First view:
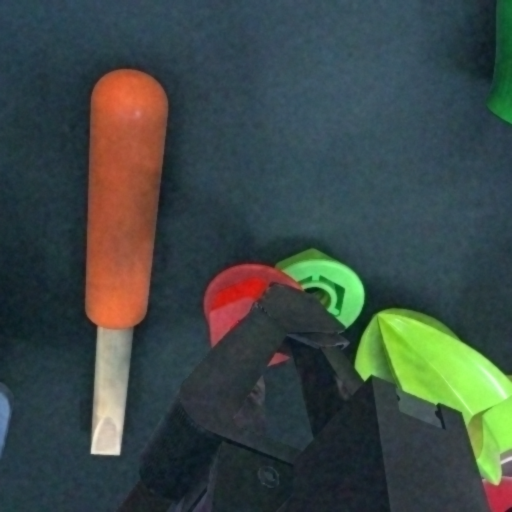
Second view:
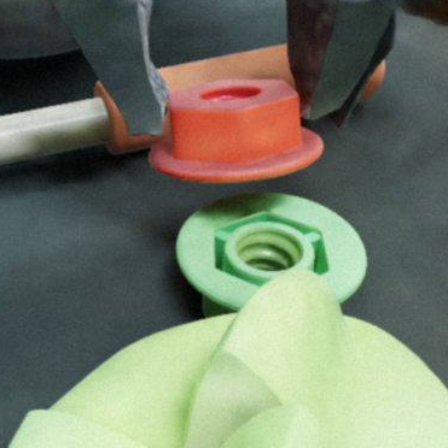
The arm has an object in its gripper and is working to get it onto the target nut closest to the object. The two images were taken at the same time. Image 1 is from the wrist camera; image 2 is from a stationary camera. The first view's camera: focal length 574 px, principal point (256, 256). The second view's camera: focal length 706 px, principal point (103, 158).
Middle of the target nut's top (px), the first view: (312, 304)
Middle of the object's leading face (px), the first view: (258, 310)
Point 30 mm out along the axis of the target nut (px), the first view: (327, 371)
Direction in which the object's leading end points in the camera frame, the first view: [0.21, -0.50, 0.84]
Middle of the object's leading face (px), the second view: (234, 155)
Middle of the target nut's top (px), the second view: (269, 243)
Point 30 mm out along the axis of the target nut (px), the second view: (278, 102)
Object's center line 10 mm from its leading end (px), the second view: (230, 107)
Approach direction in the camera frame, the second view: [0.07, 0.84, 0.54]
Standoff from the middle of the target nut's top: 7.9 mm
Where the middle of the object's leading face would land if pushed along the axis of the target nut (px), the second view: (233, 187)
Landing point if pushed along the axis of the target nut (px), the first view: (256, 294)
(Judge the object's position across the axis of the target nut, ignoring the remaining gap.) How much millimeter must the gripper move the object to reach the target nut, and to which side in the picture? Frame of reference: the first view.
17.5 mm to the right
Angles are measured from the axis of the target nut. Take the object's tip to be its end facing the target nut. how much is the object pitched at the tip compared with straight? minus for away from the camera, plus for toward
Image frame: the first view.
-7°
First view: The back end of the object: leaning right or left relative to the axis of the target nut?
Left
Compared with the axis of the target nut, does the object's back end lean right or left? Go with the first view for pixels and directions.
Left
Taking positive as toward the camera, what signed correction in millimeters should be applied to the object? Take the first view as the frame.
-7.8 mm
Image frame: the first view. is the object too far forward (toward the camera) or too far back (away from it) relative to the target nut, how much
too far forward, 7.8 mm
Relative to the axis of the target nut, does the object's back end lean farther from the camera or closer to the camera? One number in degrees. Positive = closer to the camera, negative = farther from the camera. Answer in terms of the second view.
-15
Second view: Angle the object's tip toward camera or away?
away
